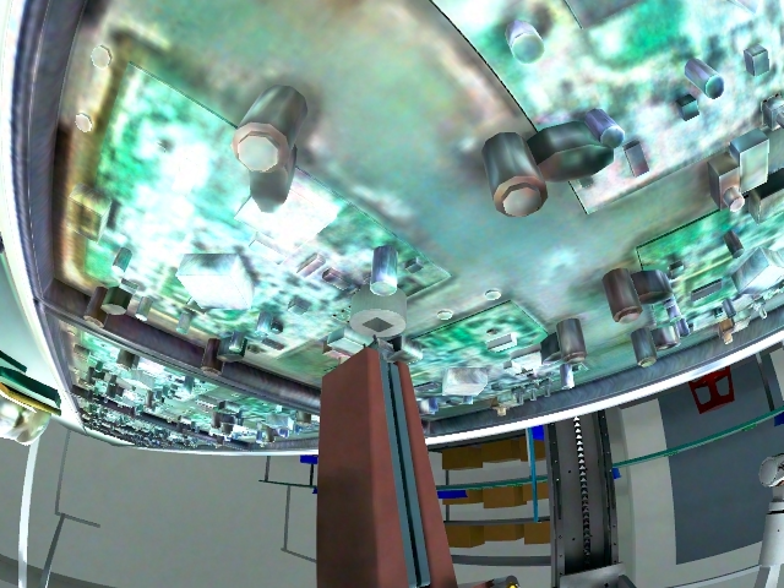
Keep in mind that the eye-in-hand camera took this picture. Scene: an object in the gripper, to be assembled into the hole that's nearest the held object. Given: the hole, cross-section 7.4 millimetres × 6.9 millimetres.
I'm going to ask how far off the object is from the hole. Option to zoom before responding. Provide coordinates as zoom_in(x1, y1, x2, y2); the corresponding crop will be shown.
zoom_in(310, 270, 440, 400)
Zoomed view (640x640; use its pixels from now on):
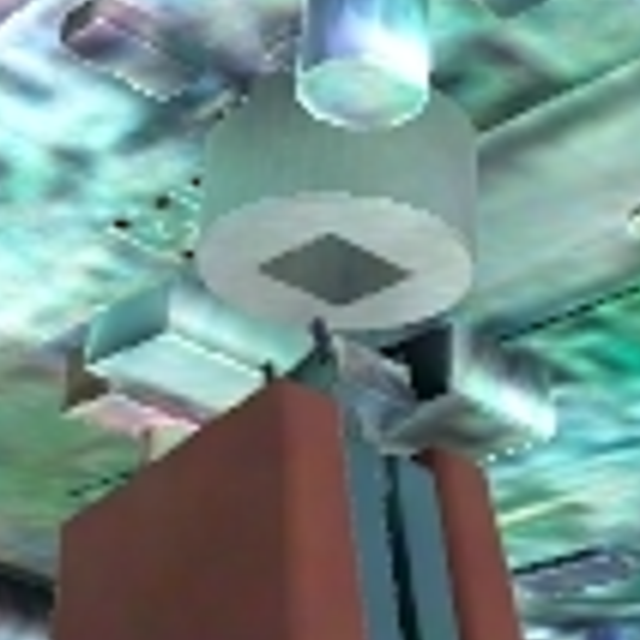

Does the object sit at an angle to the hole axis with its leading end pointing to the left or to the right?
Left

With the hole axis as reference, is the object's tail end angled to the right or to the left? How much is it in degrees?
12 degrees right

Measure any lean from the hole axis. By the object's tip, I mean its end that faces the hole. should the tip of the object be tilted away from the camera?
no

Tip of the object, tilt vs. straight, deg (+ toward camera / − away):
-16°

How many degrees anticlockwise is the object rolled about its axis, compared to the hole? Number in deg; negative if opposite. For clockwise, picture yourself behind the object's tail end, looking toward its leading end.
+1

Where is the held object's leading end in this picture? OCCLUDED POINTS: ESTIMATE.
(330, 360)

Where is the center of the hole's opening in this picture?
(335, 271)

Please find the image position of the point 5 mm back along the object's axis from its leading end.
(346, 424)

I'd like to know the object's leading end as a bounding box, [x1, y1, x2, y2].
[260, 315, 400, 402]

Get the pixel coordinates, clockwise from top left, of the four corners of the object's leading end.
(260, 367), (319, 315), (400, 352), (341, 402)

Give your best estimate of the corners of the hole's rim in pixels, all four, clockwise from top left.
(252, 268), (329, 232), (418, 274), (340, 308)

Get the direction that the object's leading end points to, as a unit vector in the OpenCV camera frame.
[-0.20, -0.65, 0.73]

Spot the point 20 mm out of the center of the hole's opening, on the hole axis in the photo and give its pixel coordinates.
(322, 584)

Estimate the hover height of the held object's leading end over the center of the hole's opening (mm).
6

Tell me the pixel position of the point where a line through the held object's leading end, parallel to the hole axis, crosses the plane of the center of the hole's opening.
(334, 272)

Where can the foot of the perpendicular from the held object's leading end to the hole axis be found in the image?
(331, 359)
